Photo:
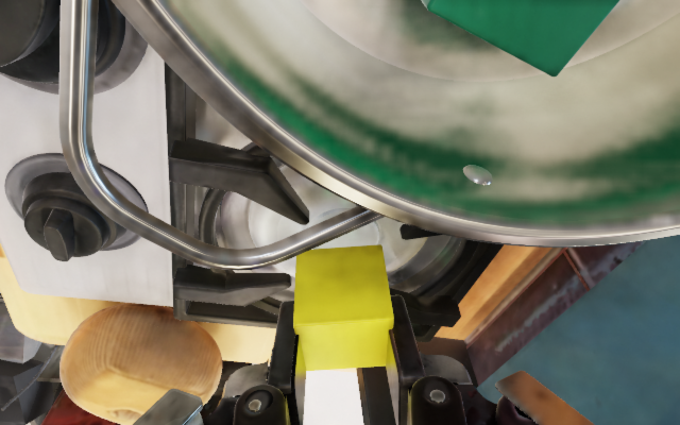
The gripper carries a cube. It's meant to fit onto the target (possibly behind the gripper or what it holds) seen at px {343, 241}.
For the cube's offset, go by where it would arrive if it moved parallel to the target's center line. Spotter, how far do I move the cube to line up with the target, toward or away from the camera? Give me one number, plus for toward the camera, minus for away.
-7 mm
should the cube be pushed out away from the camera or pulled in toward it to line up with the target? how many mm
pushed out away from the camera, 7 mm
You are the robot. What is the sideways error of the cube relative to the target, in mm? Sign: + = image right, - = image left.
-2 mm
